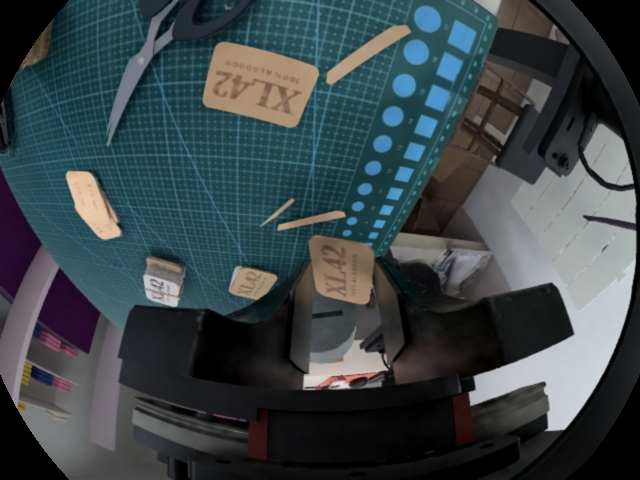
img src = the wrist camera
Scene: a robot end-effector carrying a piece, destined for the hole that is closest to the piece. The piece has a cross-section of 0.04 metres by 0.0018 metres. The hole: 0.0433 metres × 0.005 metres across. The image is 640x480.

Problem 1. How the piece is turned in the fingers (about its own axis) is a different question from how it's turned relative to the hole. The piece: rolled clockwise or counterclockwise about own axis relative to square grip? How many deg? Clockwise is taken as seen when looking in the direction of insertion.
Clockwise, 19°
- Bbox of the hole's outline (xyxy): [293, 310, 343, 320]
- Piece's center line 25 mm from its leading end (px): (341,278)
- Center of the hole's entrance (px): (318,315)
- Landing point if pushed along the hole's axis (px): (342,317)
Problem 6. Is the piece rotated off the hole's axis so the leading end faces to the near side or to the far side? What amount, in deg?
Near side, 7°
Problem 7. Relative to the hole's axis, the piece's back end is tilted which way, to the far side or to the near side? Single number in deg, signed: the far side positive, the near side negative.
+7
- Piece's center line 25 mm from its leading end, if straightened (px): (342,281)
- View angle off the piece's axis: 34°
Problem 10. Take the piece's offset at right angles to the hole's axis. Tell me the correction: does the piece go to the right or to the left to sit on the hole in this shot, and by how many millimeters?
To the left, 20.7 millimeters
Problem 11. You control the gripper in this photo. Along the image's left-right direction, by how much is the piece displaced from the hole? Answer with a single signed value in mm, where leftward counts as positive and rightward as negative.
-20.7 mm
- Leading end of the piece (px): (342,299)
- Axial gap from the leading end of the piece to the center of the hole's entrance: 34.8 mm
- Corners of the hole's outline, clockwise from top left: (293,315), (342,310), (343,315), (293,320)
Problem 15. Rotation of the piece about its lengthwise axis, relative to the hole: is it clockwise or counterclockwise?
Clockwise
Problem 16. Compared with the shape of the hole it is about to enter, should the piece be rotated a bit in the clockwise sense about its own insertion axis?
No
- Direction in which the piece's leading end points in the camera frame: [0.09, 0.74, 0.66]
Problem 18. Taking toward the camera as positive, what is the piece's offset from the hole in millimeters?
4.1 mm
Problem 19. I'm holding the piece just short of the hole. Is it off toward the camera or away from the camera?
It's off toward the camera.
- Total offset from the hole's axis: 21.1 mm
